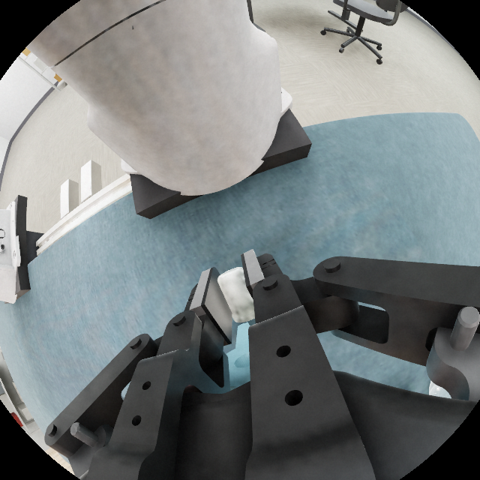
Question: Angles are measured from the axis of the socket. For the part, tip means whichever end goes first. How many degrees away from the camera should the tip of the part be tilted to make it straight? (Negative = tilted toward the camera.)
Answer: -10°

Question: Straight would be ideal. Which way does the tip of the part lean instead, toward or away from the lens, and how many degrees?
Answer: Away from the lens, 10°

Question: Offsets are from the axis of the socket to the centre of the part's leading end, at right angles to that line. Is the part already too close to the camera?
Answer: Yes

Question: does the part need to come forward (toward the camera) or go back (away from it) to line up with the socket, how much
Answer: back, 3.1 mm

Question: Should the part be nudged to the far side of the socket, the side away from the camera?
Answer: Yes

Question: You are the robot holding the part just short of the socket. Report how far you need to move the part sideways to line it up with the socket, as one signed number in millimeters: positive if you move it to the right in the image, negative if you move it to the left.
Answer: -9.6 mm

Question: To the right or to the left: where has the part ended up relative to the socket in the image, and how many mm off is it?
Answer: To the right, 9.6 mm

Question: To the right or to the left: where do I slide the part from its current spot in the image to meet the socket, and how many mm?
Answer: To the left, 9.6 mm
